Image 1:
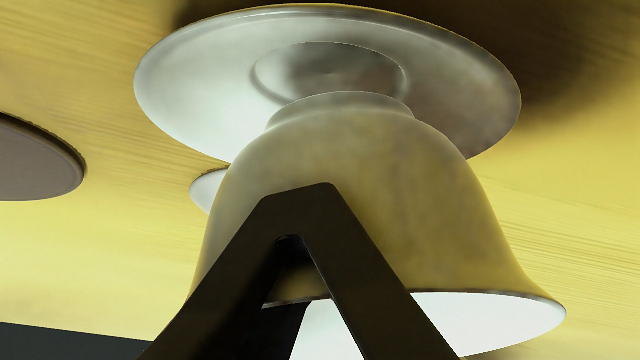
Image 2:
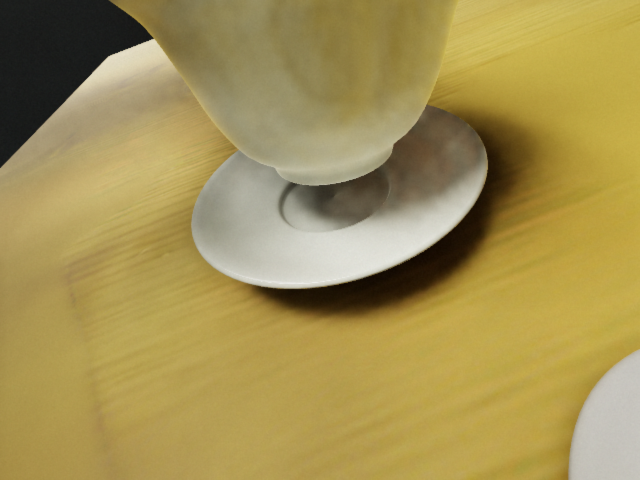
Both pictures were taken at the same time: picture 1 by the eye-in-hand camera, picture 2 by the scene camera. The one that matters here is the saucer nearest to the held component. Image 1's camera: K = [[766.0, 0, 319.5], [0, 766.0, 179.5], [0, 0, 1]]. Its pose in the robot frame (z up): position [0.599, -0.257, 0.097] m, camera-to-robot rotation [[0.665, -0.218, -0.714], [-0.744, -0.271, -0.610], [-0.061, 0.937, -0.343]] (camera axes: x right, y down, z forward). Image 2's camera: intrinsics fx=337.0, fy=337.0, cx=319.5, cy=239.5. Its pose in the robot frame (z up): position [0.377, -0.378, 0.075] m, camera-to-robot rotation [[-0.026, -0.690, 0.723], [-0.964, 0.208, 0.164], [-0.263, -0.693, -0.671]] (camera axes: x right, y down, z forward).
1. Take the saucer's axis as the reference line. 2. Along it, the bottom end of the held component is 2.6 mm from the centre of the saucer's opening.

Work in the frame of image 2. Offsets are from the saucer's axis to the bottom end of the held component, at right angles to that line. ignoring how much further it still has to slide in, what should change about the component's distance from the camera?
make it closer
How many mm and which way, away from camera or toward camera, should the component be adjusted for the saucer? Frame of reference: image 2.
1.4 mm toward the camera.
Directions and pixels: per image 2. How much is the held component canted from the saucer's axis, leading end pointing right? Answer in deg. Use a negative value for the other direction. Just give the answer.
-4.9
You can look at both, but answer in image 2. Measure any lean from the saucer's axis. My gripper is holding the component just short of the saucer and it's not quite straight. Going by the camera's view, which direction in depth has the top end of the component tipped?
Away from the camera
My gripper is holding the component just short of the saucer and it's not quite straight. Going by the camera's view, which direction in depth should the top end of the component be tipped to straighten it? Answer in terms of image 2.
Toward the camera
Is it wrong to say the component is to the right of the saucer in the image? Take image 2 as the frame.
No
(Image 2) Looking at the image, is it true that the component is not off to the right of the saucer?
No
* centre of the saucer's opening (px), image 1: (326, 114)
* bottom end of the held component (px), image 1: (338, 126)
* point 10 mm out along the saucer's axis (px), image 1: (323, 152)
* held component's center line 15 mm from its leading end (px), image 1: (344, 183)
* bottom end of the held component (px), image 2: (333, 156)
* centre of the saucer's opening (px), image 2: (327, 168)
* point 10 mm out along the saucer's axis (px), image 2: (318, 140)
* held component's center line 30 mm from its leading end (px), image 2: (314, 50)
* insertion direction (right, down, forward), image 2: [0.26, 0.69, 0.67]
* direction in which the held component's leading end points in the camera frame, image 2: [0.19, 0.78, 0.59]
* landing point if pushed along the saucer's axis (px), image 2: (335, 163)
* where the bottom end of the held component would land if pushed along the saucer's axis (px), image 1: (339, 116)
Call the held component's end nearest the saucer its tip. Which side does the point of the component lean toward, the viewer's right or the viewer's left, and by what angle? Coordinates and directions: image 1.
The viewer's left, 7.6°
